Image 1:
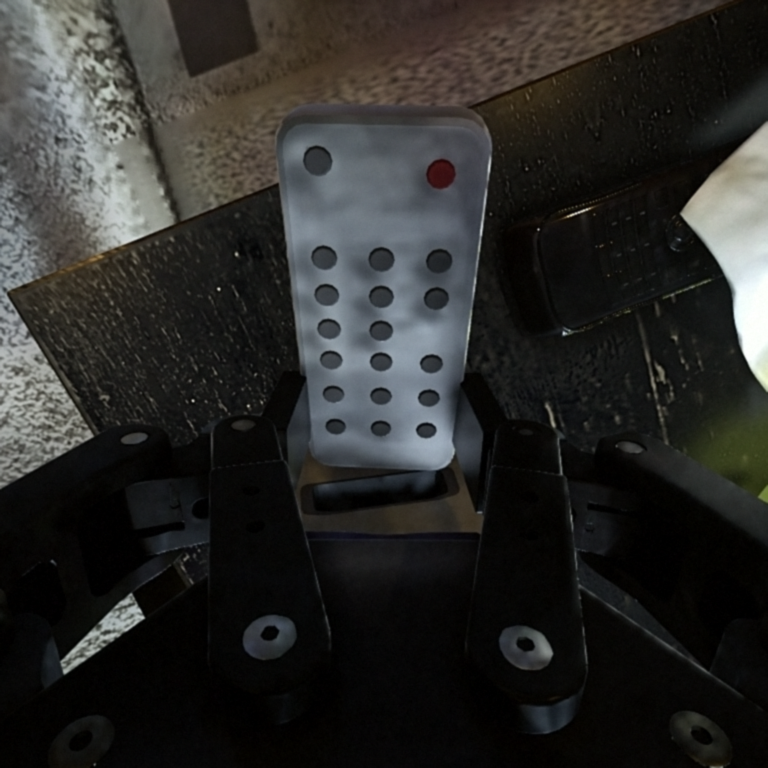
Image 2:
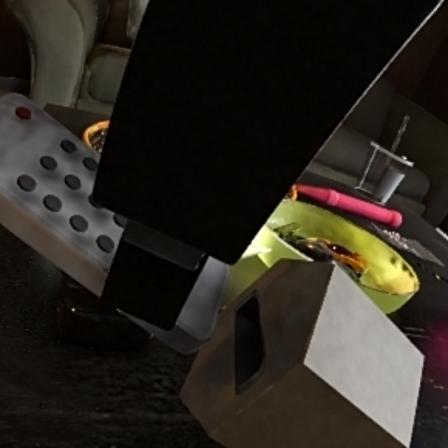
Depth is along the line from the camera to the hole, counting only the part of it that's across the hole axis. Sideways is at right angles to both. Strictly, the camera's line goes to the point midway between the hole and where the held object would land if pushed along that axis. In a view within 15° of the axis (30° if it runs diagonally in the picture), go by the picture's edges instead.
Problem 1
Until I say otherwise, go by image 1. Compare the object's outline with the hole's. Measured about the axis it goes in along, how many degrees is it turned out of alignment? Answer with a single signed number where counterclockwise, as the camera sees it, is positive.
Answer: -12.6 degrees
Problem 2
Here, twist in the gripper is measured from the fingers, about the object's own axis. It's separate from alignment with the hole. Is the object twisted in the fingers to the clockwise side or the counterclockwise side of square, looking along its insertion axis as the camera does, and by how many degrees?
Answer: the clockwise side, 3.8 degrees
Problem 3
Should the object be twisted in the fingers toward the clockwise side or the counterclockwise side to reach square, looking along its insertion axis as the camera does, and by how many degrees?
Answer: the counterclockwise side, 3.8 degrees
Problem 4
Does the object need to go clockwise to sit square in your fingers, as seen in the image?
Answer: No
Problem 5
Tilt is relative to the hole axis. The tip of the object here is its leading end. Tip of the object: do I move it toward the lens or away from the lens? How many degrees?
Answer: Away from the lens, 1.8°
